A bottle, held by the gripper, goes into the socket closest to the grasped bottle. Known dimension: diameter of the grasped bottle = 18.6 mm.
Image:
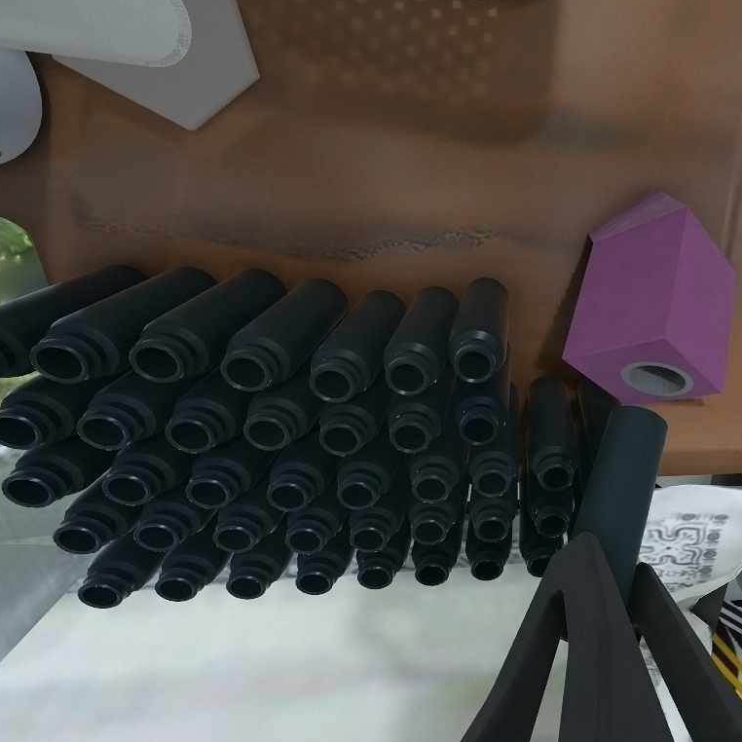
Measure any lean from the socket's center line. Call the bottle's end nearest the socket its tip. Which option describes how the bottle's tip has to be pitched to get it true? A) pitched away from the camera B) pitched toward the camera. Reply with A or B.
B
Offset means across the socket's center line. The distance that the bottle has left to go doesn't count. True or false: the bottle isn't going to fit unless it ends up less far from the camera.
False
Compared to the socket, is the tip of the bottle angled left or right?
Right.
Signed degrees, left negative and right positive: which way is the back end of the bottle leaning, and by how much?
-4°
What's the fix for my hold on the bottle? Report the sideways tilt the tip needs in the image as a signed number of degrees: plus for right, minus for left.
-4°
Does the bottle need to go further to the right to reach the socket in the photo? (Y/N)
Y
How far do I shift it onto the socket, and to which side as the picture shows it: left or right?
3.2 mm to the right
